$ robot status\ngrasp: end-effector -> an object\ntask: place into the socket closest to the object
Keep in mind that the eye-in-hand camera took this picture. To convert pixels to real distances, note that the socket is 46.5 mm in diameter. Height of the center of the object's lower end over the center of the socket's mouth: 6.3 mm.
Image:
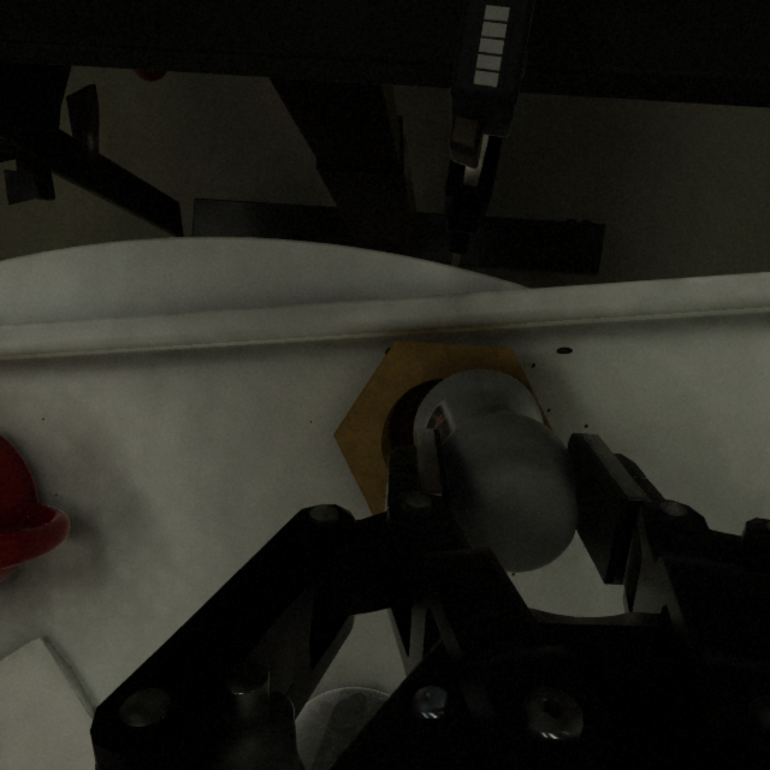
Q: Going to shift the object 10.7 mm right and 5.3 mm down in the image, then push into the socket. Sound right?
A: Not yet. That move goes the wrong way. Tilt the object's back end 5.4° left and 10.6° up in the image, pivoting on its leading end. Shift the object 10.7 mm left and 5.3 mm down in the image. Then slide it straight in.
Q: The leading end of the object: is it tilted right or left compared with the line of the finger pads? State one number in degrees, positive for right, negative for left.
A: -0.3
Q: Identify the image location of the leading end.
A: x=477, y=431
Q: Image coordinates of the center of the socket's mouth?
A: x=446, y=443
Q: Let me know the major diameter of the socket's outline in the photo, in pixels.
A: 131 px
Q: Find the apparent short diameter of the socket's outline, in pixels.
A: 128 px
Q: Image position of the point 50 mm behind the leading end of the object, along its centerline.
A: x=504, y=488
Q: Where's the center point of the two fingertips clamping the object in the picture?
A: x=500, y=464
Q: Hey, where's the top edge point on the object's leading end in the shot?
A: x=479, y=368
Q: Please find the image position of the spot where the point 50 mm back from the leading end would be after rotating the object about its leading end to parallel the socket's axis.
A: x=487, y=454
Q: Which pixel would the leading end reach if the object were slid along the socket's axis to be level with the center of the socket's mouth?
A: x=476, y=429
